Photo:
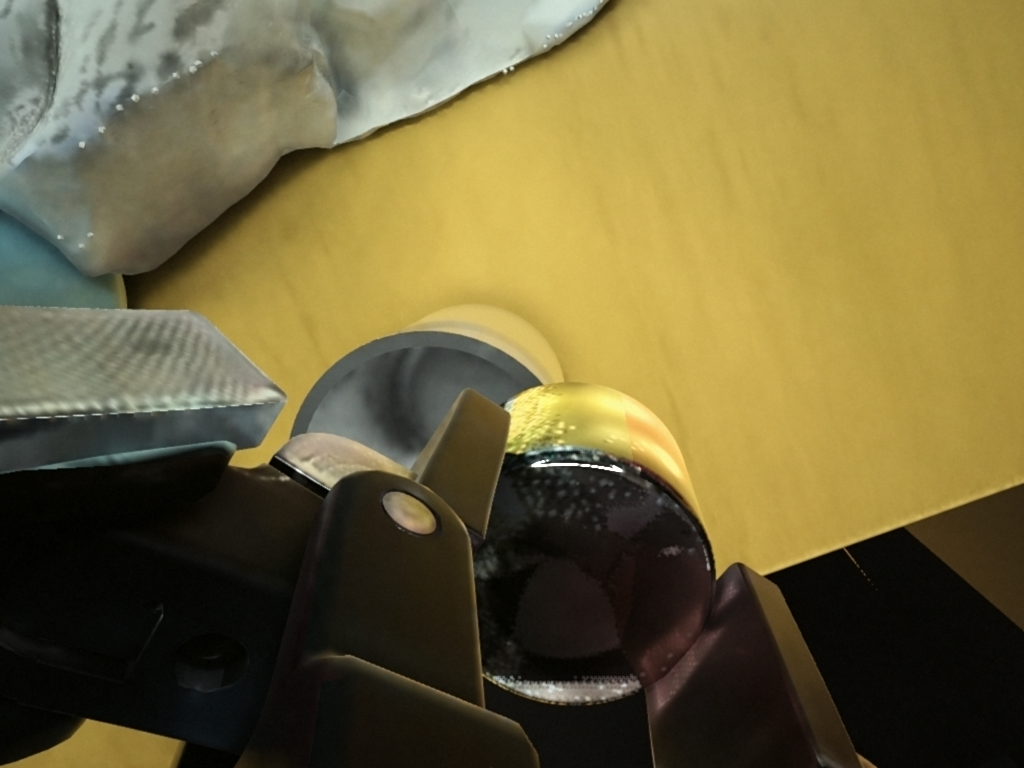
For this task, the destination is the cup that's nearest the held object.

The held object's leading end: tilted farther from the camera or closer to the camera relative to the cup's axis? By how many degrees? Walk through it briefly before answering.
If it were straight, the held object would be seen about 19° from end-on
It's seen about 23° from end-on
Its rear end leans 23 - 19 = 4° farther from the camera, so its leading end points closer to the camera
Final answer: 4° closer
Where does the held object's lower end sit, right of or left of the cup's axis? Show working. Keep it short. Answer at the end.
Leading end at (571, 489), cup at (431, 476)
Gap along the axis ≈ 23.4 mm
Pushed straight in, it lands at (569, 450)
Its miss has a component of 127.6 px right
Scale that way ≈ 5.13 px/mm
Offset = 127.6 / 5.13 = 24.9 mm
Final answer: right
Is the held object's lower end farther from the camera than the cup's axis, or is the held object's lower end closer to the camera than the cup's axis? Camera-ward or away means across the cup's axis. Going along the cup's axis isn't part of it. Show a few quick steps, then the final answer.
Leading end at (571, 489), cup at (431, 476)
Gap along the axis ≈ 23.4 mm
Pushed straight in, it lands at (569, 450)
Its miss has a component of 59.4 px closer to the camera
Scale that way ≈ 4.92 px/mm
Offset = 59.4 / 4.92 = 12.1 mm
Final answer: closer
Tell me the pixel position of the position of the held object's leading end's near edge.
(601, 383)
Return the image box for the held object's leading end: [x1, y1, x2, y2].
[459, 380, 686, 590]
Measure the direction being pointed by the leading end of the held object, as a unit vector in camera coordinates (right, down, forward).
[0.07, -0.27, 0.96]
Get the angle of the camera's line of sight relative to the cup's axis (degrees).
20
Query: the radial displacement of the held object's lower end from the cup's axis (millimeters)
27.6
